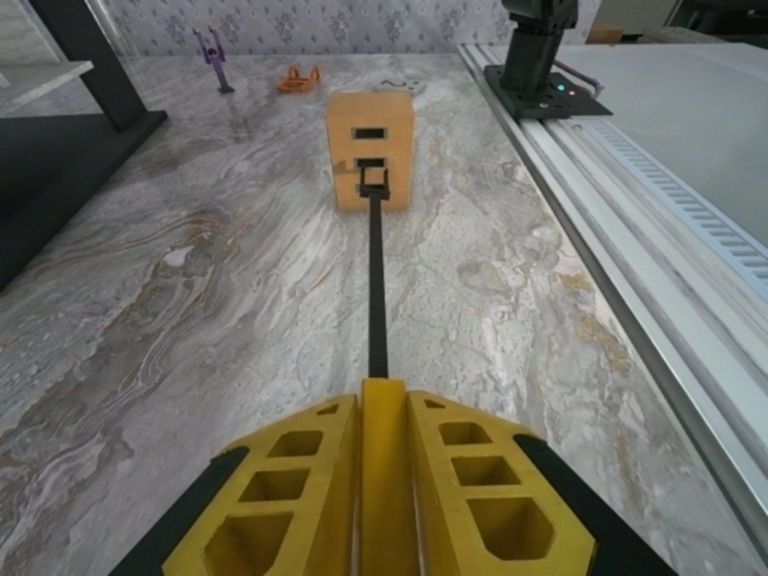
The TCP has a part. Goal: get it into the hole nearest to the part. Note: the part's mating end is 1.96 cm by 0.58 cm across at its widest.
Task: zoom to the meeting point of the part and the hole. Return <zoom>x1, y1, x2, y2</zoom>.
<zoom>310, 140, 410, 240</zoom>
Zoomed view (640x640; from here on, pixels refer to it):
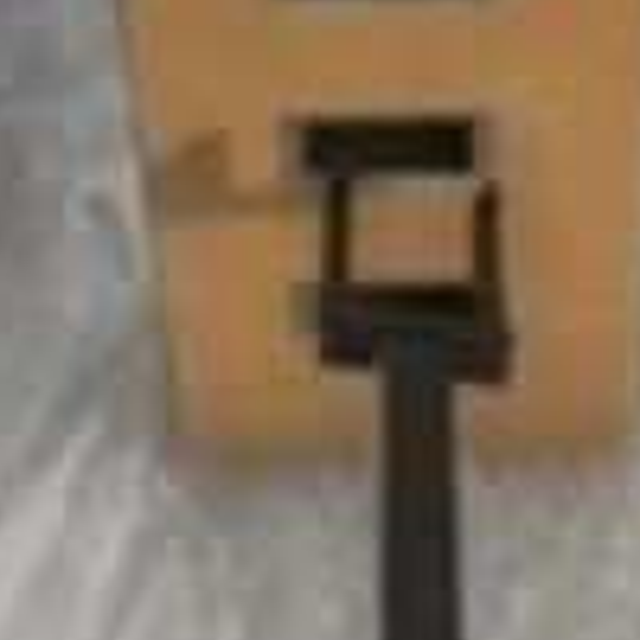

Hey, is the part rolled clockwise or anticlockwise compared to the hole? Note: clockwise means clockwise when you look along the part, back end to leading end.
clockwise

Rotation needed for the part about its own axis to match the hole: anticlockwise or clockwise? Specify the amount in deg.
anticlockwise, 9°

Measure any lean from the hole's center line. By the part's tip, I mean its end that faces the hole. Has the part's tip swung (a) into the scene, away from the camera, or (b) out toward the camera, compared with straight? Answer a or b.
a

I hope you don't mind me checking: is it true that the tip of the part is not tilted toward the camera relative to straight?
Yes

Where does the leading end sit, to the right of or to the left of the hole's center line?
right

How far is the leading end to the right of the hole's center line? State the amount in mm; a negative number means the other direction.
3

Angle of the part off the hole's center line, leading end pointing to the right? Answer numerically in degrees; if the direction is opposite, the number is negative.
0

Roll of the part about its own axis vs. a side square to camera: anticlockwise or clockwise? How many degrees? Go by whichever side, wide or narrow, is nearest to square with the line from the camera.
clockwise, 9°
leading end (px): x=412, y=193
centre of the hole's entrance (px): x=387, y=146
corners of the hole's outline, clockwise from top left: x=298, y=119, x=475, y=117, x=475, y=172, x=302, y=174
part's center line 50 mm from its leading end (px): x=416, y=445
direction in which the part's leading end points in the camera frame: [-0.03, -0.75, 0.67]
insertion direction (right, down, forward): [-0.03, -0.77, 0.64]
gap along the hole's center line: 11 mm
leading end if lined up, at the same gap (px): x=388, y=194
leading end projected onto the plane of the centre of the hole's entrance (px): x=410, y=145
